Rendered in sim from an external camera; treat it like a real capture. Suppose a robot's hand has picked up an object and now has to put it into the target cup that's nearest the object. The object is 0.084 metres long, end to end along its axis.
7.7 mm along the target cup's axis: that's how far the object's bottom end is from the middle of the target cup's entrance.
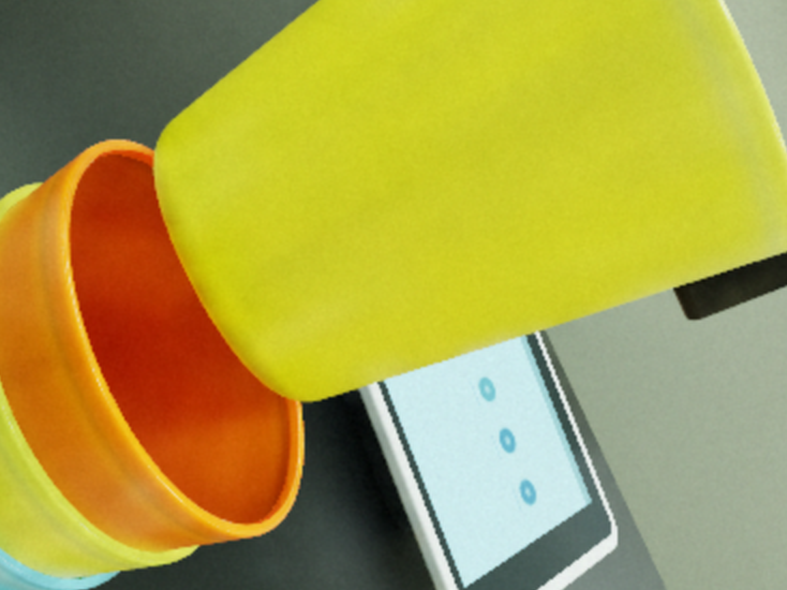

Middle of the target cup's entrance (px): (197, 332)
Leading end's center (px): (223, 273)
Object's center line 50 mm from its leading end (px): (478, 136)
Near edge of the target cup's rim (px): (104, 378)
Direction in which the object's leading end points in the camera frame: [-0.83, 0.42, 0.37]
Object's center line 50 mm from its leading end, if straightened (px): (481, 154)
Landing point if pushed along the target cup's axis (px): (189, 288)

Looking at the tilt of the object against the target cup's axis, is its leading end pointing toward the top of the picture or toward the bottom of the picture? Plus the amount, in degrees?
Down, 4°

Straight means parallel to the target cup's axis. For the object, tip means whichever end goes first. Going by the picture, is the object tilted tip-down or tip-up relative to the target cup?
tip-down

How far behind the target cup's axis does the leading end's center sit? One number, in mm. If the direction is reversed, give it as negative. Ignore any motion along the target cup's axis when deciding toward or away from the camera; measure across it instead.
+4.4

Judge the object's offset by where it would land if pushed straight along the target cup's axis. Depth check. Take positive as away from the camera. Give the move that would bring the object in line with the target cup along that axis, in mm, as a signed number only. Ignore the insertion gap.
-4.4

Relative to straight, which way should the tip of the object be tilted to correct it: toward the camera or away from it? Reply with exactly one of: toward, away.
away

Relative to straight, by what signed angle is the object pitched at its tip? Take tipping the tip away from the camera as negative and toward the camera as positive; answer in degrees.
+9°
